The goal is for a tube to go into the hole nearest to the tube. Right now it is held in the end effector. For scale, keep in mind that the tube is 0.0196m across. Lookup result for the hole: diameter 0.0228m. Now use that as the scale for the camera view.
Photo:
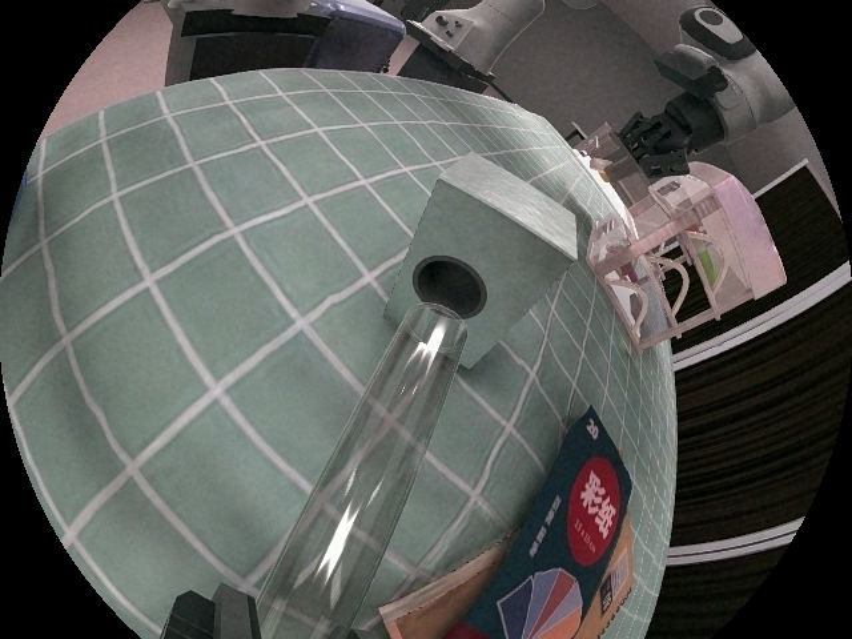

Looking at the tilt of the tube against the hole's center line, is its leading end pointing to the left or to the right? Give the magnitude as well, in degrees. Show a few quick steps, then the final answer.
Leading end at (436, 327)
50 mm back along its center line: (360, 495)
If it were straight, that would be at (346, 488)
The difference has a component of 14.9 px to the right
At about 4.77 px/mm, that's 14.9 / 4.77 = 3.1 mm
Its back end leans asin(3.1 / 50) = 4° that way, so its leading end points to the left
Answer: 4° left
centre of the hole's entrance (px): (448, 289)
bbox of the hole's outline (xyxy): [417, 260, 481, 315]
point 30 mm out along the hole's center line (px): (410, 355)
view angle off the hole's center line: 43°
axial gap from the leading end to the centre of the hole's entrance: 18.5 mm
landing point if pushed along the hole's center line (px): (456, 289)
